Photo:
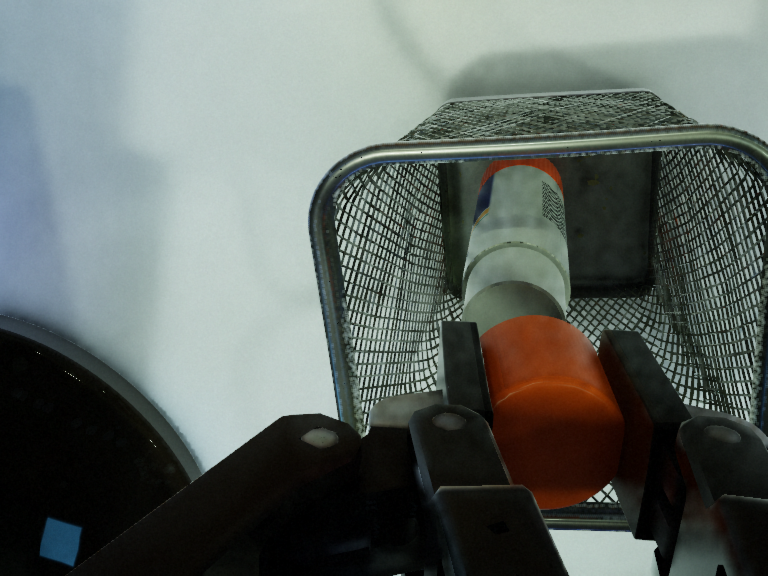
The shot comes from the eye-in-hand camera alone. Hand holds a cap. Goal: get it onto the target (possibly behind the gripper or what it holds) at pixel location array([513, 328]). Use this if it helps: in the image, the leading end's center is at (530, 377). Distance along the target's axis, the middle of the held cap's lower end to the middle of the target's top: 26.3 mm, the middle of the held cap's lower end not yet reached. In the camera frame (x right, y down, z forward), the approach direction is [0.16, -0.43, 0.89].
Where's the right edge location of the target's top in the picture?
(566, 330)

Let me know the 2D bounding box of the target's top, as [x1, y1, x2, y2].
[461, 281, 565, 372]

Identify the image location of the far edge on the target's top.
(511, 373)

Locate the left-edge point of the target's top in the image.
(460, 325)

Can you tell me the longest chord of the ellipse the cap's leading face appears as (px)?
139

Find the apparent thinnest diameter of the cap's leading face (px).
120

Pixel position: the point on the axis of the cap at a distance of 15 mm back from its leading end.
(541, 416)

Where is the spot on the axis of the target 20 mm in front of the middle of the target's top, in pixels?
(510, 373)

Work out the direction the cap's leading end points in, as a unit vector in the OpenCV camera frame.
[0.03, -0.39, 0.92]

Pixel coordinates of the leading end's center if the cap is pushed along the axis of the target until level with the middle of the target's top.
(531, 316)

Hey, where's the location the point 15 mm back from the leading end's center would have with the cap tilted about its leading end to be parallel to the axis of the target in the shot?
(529, 419)

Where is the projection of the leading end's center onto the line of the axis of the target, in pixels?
(509, 389)

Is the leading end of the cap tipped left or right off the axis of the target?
left

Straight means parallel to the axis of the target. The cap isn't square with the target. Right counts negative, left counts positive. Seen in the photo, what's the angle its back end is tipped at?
-7.7°

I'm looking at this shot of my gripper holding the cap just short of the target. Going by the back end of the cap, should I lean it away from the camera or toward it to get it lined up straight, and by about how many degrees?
Away from the camera, 2.4°

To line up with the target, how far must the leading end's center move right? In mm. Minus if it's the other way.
-4.0

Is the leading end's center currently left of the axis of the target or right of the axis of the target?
right

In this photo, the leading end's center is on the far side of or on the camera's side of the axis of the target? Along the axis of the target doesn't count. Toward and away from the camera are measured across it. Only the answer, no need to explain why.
camera's side

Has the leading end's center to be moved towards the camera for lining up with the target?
no
